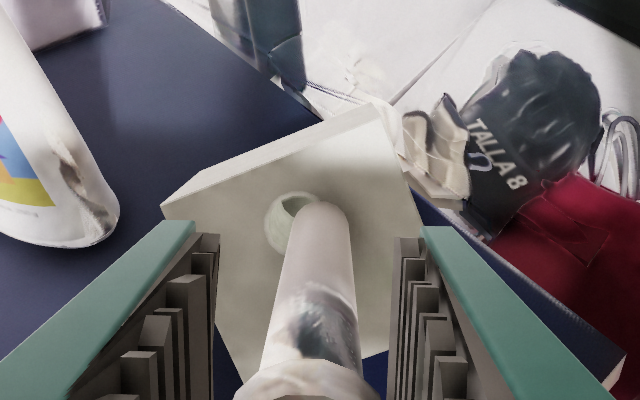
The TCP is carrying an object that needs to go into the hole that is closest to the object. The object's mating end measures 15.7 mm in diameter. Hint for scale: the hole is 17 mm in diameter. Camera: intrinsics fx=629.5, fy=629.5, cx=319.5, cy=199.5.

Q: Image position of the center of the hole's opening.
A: [298, 225]

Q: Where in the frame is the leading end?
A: [320, 228]

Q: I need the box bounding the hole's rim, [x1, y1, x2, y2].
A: [268, 196, 328, 254]

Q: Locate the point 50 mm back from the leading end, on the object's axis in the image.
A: [316, 295]

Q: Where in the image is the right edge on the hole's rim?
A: [328, 230]

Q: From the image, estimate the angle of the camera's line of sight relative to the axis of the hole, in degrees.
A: 16°

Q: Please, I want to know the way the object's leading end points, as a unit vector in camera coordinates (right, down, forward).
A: [0.02, -0.23, 0.97]

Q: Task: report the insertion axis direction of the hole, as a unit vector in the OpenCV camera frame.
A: [0.03, -0.22, 0.97]

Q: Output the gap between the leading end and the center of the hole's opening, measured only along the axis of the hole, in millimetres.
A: 1 mm

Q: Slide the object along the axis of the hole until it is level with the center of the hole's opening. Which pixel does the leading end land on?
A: [320, 227]

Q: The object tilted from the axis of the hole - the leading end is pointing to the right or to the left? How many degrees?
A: left, 1°

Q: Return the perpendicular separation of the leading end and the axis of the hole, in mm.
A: 6 mm
